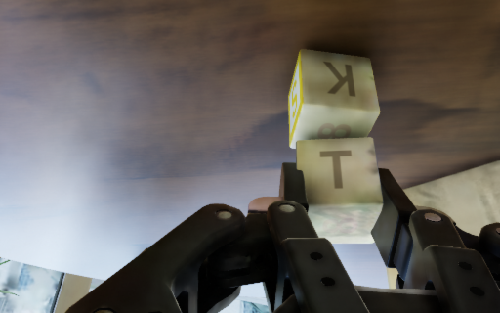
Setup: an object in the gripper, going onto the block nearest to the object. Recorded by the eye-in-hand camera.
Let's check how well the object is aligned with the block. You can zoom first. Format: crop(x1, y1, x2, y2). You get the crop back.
crop(240, 80, 430, 270)
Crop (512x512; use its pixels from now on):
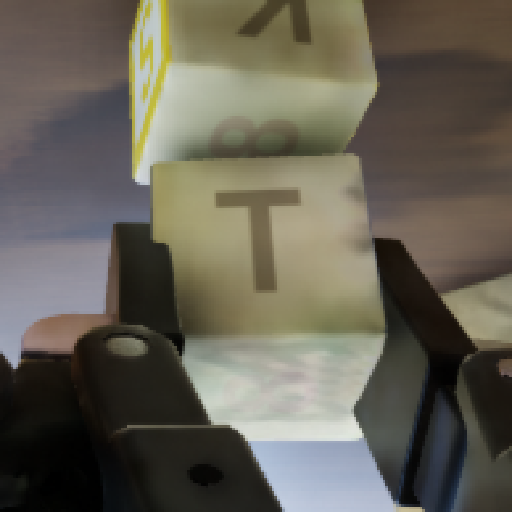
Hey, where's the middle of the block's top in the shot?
x=248, y=139
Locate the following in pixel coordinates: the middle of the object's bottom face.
x=250, y=218
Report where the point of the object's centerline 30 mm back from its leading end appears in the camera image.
x=264, y=389
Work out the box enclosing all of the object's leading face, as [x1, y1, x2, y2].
[149, 150, 360, 276]
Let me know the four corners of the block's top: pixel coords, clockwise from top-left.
x=168, y=61, x=383, y=84, x=316, y=207, x=130, y=188
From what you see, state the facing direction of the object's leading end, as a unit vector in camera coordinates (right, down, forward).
[0.05, -0.78, 0.62]
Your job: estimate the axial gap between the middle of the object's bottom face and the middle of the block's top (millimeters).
2.7 mm
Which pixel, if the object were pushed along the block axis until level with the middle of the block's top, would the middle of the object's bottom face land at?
x=249, y=204
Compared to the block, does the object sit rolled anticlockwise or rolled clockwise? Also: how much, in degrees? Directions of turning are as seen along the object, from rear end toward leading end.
Anticlockwise, 13 degrees
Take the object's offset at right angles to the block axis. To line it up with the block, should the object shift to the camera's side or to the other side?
the camera's side
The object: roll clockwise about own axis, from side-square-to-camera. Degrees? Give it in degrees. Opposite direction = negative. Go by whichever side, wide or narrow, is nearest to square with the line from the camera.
5
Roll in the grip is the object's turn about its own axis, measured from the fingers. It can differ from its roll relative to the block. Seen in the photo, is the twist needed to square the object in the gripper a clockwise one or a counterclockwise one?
It's a clockwise twist.
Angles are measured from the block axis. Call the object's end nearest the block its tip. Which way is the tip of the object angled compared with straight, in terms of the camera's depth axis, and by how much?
Away from the camera, 4°
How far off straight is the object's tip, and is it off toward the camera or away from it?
4°, away from the camera
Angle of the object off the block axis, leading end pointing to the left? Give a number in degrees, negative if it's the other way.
0
